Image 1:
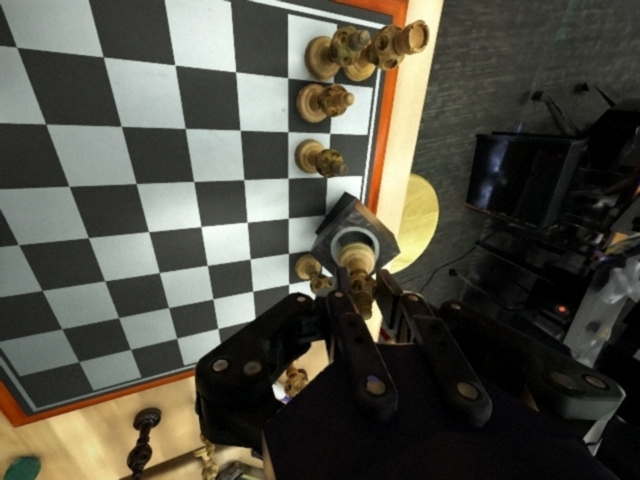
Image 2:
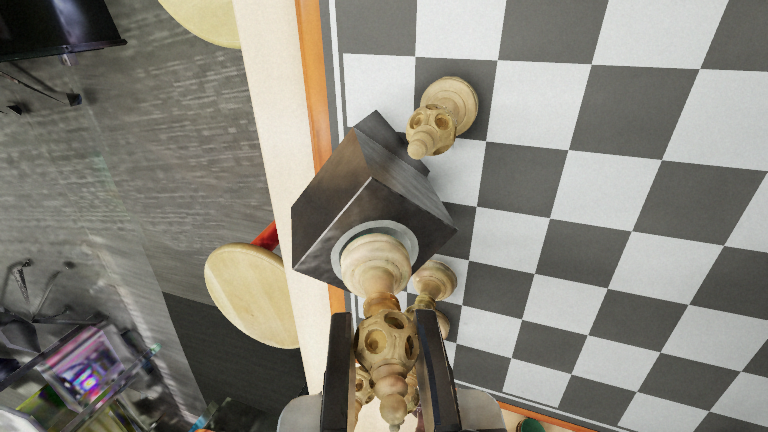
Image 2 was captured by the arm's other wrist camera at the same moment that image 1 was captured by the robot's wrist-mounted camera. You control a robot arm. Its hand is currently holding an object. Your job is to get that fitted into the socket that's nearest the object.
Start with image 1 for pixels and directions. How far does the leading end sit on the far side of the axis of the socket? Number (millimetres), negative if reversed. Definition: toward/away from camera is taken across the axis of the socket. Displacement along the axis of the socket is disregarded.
+4.1
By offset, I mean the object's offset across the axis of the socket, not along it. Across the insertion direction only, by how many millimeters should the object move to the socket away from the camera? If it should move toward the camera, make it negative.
-4.1 mm
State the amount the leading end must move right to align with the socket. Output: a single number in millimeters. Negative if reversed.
-1.3
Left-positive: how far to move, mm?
1.3 mm
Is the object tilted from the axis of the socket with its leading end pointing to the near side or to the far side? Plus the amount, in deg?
near side, 4.6°
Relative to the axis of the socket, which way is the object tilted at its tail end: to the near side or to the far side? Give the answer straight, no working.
far side
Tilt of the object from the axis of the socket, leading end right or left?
left
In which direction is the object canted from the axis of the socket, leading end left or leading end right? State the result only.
left
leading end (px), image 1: (355, 257)
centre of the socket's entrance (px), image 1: (354, 249)
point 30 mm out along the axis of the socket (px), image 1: (353, 265)
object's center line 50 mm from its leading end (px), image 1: (363, 295)
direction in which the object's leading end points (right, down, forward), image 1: [0.04, -0.41, 0.91]
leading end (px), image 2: (375, 259)
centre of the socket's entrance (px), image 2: (375, 256)
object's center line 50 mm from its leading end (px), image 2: (385, 360)
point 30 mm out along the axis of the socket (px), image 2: (390, 308)
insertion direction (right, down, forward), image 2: [-0.21, -0.58, 0.78]
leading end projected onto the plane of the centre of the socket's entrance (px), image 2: (372, 249)
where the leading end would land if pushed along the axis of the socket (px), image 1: (356, 254)
